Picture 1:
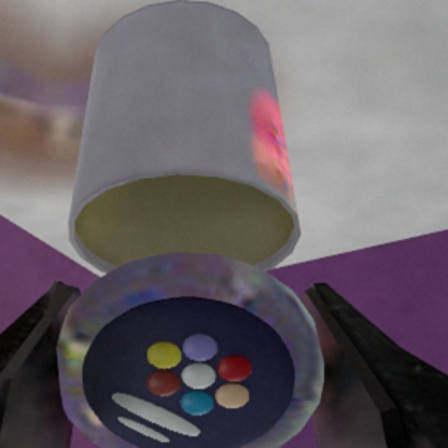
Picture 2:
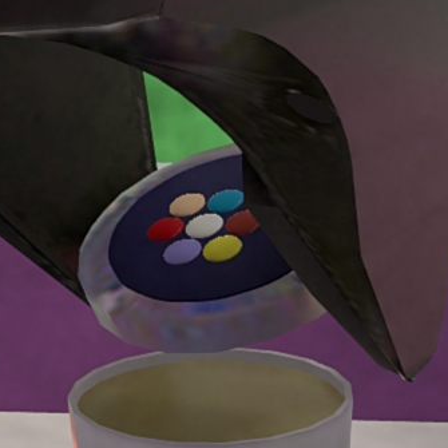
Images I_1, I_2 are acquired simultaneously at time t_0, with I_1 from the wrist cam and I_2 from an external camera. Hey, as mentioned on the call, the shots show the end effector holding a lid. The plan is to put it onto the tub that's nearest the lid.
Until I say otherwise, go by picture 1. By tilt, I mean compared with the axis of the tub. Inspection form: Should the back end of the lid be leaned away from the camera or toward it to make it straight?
The back end should be leaned 26.3° away from the camera.
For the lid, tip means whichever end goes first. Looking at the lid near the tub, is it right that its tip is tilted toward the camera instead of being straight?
No
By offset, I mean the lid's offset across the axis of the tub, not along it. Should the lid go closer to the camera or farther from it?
Closer
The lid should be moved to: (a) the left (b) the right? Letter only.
a
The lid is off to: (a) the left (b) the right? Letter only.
b
